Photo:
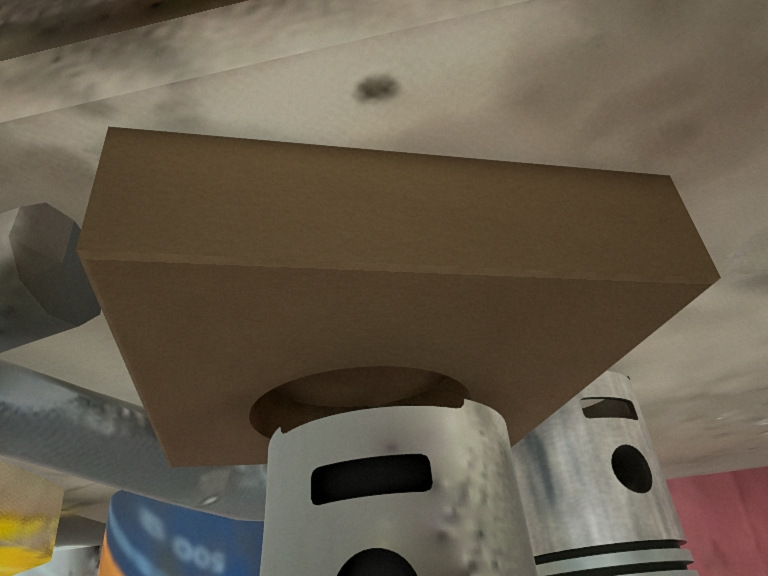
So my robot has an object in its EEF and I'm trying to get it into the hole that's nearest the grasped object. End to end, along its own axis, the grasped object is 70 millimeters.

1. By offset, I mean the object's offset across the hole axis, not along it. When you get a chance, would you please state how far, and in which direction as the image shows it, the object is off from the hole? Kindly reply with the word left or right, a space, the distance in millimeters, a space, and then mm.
right 6 mm

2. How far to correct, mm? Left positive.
6 mm

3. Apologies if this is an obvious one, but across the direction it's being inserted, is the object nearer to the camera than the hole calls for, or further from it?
nearer
